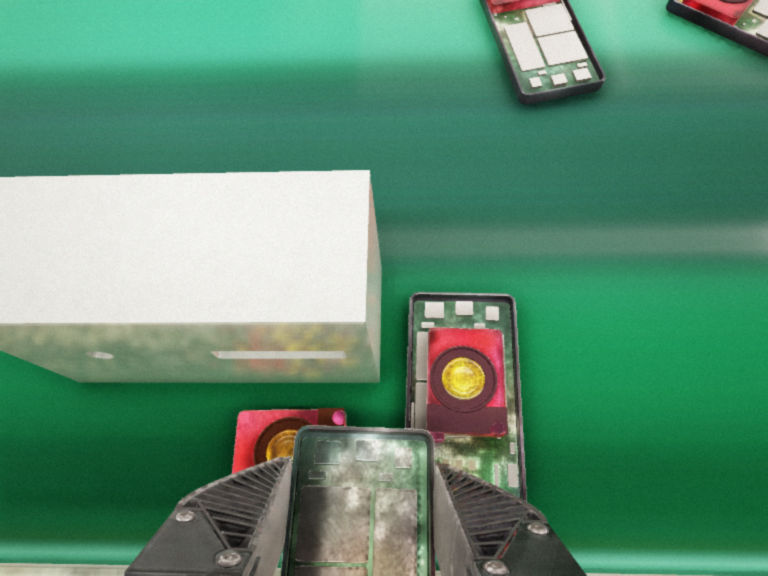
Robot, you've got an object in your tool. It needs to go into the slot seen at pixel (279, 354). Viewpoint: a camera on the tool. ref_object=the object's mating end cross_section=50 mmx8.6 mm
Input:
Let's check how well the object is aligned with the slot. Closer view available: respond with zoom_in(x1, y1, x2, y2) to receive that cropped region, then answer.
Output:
zoom_in(100, 126, 550, 576)
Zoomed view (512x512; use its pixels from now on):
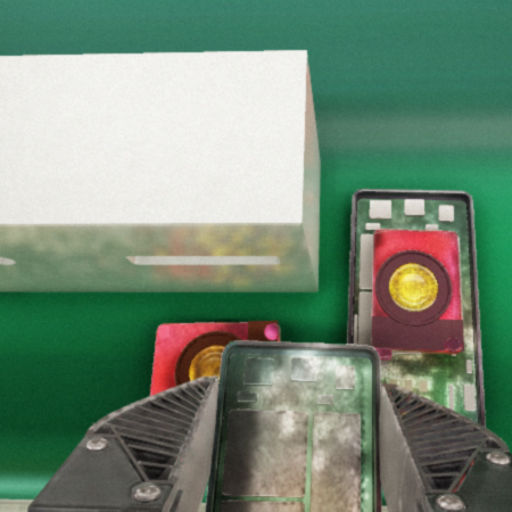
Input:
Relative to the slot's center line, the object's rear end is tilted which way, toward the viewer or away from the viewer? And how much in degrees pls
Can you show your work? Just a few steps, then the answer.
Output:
If it were straight, the object would be seen about 82° from end-on
It's seen about 79° from end-on
Its rear end leans 82 - 79 = 3° toward the viewer, so its leading end points away from the viewer
Answer: 3 deg toward
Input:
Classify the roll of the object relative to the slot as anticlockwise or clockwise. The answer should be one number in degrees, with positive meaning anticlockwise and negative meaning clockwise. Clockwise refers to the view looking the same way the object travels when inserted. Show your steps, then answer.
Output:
Across its leading end, its midline runs from [228, 342] to [374, 347]
Matched to the slot, that would run from [229, 343] to [374, 345]
So it's rolled about 6° clockwise
Answer: -6
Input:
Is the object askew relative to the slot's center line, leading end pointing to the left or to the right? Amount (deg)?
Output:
1 deg right
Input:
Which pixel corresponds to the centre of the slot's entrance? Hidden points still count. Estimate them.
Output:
[204, 260]
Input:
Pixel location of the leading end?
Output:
[301, 344]
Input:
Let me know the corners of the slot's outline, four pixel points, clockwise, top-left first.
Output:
[124, 256], [277, 256], [281, 264], [134, 264]
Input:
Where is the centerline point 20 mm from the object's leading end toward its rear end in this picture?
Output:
[299, 410]
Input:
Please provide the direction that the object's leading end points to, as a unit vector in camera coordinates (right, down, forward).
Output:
[0.02, -0.89, 0.45]
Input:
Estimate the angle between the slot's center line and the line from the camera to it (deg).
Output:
74
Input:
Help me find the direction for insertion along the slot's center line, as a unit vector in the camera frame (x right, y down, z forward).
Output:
[0.01, -0.92, 0.40]
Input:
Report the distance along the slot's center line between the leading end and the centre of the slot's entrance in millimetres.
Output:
27.2 mm
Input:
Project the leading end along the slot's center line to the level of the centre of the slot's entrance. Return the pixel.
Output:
[303, 263]
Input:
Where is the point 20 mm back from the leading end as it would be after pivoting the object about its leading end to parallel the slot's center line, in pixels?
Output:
[299, 411]
